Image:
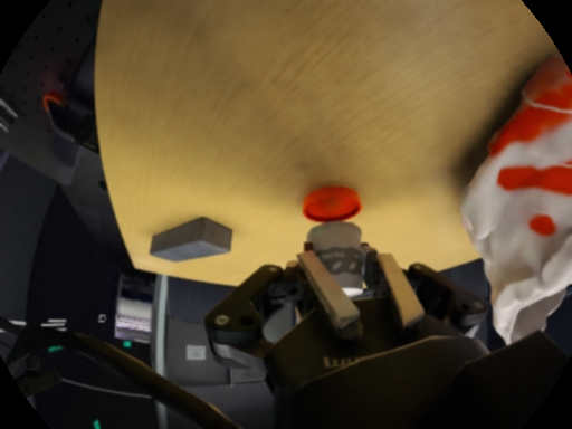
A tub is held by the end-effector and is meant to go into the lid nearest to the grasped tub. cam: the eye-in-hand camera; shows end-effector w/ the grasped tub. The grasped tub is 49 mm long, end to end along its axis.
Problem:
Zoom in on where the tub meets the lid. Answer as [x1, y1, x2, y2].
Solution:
[260, 180, 390, 310]
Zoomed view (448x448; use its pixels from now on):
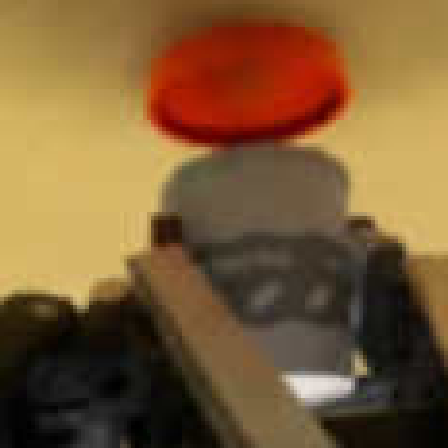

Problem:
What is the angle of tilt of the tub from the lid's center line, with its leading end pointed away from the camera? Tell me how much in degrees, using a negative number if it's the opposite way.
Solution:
7

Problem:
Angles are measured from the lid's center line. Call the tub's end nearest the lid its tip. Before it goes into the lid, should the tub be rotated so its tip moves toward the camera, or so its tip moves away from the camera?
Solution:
It should be rotated so its tip moves toward the camera.
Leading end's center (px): (255, 190)
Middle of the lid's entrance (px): (249, 108)
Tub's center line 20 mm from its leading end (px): (262, 268)
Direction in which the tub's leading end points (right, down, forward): [0.02, -0.84, 0.54]
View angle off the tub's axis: 63°
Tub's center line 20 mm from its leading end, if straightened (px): (262, 271)
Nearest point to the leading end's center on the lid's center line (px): (257, 190)
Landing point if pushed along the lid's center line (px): (247, 108)
